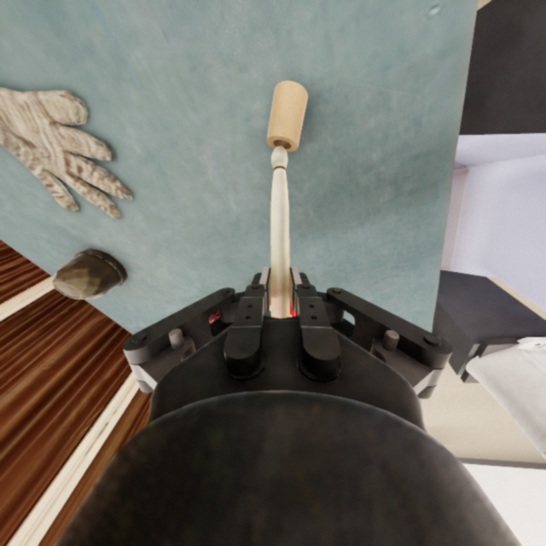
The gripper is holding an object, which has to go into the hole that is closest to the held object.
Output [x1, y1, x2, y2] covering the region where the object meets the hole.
[230, 110, 330, 210]
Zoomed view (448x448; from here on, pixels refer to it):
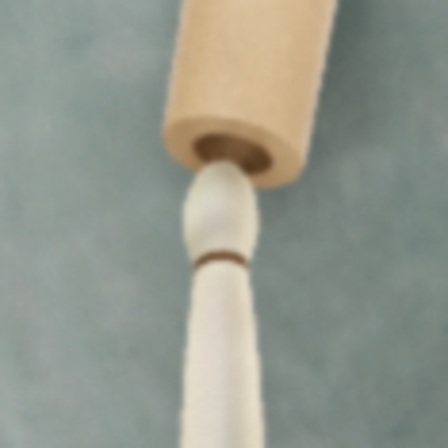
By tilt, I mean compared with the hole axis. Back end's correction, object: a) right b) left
b
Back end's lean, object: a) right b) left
a
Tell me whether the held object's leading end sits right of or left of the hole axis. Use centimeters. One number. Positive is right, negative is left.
-0.20
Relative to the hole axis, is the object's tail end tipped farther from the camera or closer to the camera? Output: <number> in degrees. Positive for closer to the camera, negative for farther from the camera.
+19
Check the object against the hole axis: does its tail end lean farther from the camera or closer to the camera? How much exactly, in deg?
closer, 19°
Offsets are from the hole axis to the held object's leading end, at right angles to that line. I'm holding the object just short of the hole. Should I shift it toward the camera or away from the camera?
I should shift it toward the camera.
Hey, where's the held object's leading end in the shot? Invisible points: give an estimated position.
(220, 168)
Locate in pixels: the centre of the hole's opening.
(232, 155)
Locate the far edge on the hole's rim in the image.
(229, 172)
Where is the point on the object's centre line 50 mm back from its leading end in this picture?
(222, 404)
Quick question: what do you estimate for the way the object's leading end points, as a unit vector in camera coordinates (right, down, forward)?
[0.00, -1.00, 0.08]
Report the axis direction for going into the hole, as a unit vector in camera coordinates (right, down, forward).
[0.19, -0.95, -0.24]
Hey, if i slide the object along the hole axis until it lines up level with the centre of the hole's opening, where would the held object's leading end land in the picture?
(222, 159)
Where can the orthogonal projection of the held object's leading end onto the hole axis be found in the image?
(231, 164)
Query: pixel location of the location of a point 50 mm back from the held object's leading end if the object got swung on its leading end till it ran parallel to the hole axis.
(175, 424)
